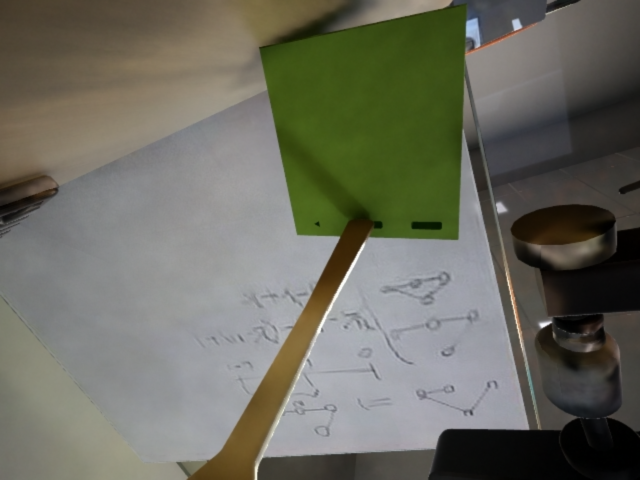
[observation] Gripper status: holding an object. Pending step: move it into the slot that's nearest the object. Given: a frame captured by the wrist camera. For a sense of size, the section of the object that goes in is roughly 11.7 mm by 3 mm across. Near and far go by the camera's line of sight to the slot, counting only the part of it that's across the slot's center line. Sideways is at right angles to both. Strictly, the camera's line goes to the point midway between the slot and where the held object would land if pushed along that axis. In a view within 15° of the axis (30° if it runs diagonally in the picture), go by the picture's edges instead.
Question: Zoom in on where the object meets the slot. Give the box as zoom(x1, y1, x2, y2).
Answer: zoom(330, 190, 430, 290)
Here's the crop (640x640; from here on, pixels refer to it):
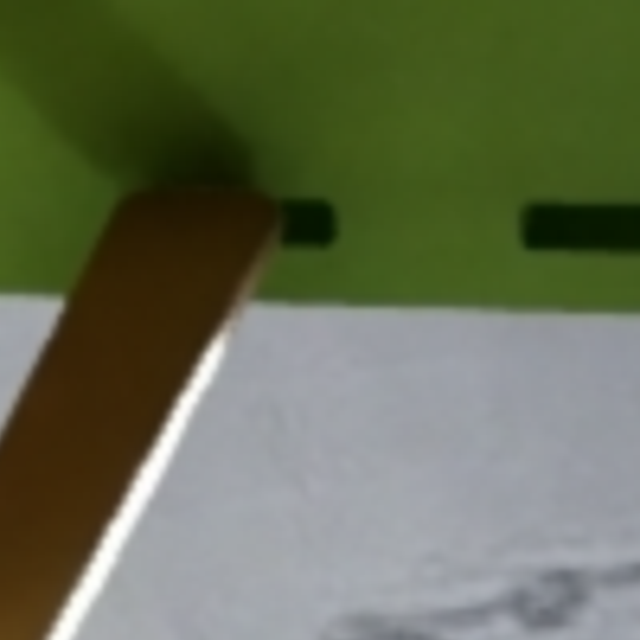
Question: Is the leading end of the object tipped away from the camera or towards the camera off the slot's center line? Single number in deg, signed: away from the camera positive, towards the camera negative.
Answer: -1
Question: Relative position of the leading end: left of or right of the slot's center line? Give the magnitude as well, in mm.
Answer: Left, 3.1 mm
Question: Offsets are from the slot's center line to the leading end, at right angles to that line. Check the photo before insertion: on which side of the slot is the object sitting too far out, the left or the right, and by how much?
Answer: The left, 3.1 mm
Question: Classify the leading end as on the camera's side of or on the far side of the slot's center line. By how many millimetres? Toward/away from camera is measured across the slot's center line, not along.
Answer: Camera's side, 0.5 mm
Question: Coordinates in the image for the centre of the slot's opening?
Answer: (247, 222)
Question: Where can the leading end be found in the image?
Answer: (207, 203)
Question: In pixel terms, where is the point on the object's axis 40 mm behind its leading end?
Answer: (34, 535)
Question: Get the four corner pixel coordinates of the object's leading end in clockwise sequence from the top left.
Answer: (130, 181), (283, 186), (285, 226), (133, 219)
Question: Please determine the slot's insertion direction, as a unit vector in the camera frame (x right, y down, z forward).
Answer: [0.35, -0.47, 0.81]
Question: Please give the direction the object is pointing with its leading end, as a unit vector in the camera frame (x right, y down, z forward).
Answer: [0.33, -0.49, 0.80]
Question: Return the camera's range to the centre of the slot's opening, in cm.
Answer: 15.2 cm
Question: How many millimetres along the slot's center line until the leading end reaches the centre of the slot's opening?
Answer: 1.2 mm
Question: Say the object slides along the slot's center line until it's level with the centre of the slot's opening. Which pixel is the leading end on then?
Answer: (211, 195)
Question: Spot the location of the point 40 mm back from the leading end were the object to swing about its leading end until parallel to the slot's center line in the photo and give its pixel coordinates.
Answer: (26, 518)
